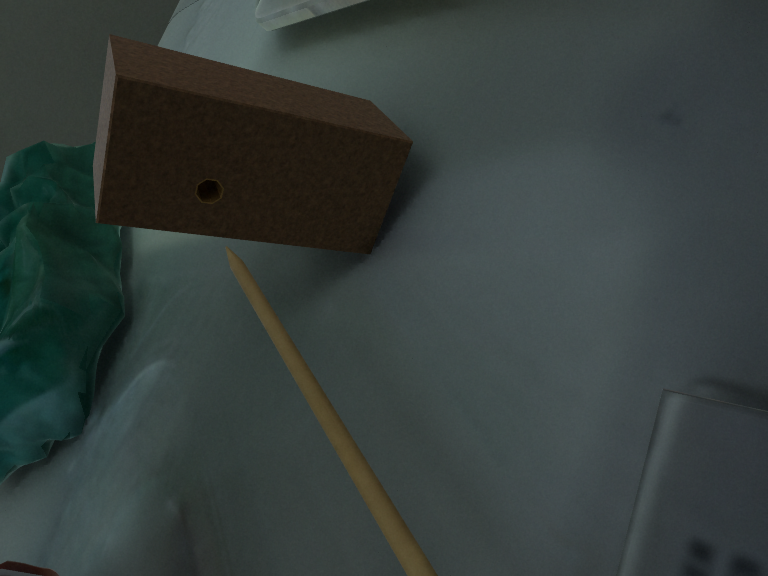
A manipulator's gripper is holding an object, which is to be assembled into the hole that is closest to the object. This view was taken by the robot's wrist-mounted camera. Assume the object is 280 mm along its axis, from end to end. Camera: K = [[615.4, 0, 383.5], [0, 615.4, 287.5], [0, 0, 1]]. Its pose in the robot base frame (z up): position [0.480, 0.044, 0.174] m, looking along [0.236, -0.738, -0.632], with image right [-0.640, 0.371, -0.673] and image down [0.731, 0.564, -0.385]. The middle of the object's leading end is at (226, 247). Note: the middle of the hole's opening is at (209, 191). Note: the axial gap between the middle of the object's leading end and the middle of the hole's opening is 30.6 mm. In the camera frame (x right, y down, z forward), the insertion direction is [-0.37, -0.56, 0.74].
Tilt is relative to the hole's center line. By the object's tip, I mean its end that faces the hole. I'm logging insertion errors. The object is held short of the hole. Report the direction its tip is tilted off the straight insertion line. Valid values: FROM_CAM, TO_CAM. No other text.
FROM_CAM

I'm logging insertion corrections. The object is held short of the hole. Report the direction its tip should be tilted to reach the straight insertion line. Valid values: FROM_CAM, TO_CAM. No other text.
TO_CAM

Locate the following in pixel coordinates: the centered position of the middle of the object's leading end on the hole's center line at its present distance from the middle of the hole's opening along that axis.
(225, 236)

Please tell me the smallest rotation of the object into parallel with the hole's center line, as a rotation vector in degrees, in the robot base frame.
[2, 0, -6]

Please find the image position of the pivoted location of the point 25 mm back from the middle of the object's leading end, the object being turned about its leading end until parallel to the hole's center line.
(243, 293)

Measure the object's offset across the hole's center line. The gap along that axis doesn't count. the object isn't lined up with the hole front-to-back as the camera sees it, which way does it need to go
forward, toward the camera

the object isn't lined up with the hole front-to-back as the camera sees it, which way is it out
back, away from the camera

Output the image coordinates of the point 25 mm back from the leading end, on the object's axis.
(250, 288)

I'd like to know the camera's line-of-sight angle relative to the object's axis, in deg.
31.2

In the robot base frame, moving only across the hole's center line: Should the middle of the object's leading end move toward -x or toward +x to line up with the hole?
-x

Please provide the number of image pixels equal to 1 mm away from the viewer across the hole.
2.7

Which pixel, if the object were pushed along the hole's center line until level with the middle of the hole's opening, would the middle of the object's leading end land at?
(210, 201)

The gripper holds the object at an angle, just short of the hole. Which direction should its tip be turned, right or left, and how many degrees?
Right, 5.8 degrees

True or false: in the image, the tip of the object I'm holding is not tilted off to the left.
False

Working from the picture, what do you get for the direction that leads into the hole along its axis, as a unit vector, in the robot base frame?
[0.00, -1.00, 0.00]

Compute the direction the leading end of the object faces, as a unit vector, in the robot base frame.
[0.10, -0.99, 0.04]

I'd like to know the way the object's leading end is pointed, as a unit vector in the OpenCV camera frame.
[-0.46, -0.50, 0.73]
